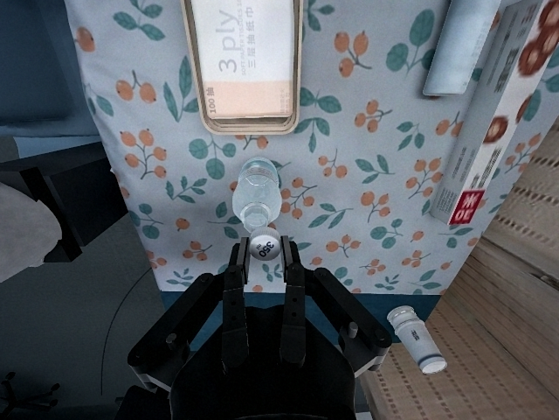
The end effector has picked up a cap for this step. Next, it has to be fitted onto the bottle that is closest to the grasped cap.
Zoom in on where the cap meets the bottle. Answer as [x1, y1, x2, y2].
[210, 180, 310, 280]
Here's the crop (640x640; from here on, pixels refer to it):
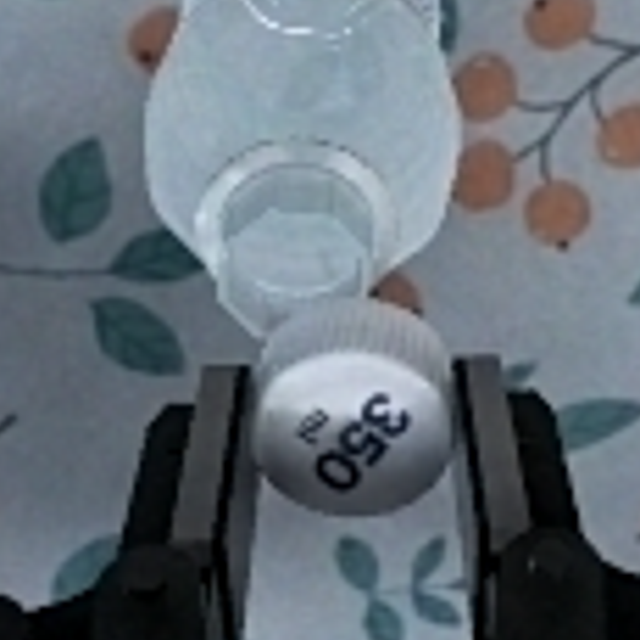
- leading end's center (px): (356, 380)
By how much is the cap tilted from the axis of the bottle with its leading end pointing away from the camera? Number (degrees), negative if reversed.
0.0
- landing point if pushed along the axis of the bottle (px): (356, 351)
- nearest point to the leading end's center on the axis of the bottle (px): (292, 306)
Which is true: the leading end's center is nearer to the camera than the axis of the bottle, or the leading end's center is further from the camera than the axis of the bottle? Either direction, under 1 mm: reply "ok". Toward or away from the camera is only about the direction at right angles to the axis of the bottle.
further
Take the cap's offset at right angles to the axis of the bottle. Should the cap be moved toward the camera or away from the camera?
toward the camera
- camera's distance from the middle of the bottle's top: 19.2 cm
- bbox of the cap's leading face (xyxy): [258, 296, 454, 457]
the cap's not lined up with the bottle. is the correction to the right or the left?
to the left
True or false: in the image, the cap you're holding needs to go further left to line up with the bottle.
True
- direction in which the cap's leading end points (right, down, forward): [-0.01, -0.46, 0.89]
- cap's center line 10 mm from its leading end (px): (353, 421)
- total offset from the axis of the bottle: 16 mm
